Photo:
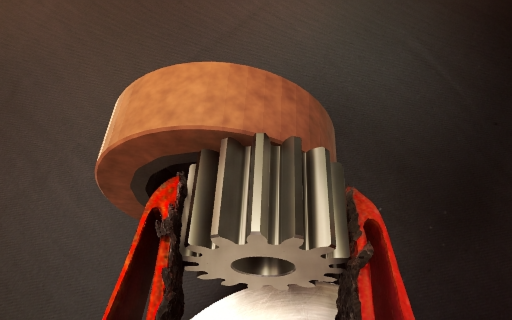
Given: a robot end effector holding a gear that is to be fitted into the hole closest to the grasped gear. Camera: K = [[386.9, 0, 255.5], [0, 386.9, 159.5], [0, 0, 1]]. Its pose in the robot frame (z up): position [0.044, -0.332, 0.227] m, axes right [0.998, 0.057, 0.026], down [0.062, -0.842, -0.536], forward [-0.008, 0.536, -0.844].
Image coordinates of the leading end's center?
[266, 177]
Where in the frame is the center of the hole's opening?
[218, 199]
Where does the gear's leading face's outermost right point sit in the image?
[341, 183]
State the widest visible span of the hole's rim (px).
145
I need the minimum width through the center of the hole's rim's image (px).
64
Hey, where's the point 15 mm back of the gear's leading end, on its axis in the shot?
[264, 228]
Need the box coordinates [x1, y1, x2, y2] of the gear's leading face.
[189, 131, 343, 210]
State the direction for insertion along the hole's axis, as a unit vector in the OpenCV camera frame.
[0.06, -0.84, 0.54]
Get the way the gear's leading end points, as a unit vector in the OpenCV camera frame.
[0.04, -0.84, 0.54]
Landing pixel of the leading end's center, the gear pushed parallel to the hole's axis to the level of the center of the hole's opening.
[266, 176]
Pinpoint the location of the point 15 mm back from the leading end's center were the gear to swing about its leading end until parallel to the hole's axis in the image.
[263, 228]
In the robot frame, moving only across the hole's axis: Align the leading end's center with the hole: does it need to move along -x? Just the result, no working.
yes
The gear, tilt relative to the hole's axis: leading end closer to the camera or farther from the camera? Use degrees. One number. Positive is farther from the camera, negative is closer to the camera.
0
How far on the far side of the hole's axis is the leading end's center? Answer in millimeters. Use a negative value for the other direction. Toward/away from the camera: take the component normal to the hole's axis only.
-17
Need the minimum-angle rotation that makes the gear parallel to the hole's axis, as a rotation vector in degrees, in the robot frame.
[0, 0, -1]
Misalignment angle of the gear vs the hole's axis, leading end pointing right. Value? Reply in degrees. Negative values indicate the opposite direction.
-1
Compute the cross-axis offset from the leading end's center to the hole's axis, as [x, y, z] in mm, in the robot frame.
[-14.5, 0.0, -16.5]
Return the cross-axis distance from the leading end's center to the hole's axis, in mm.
22
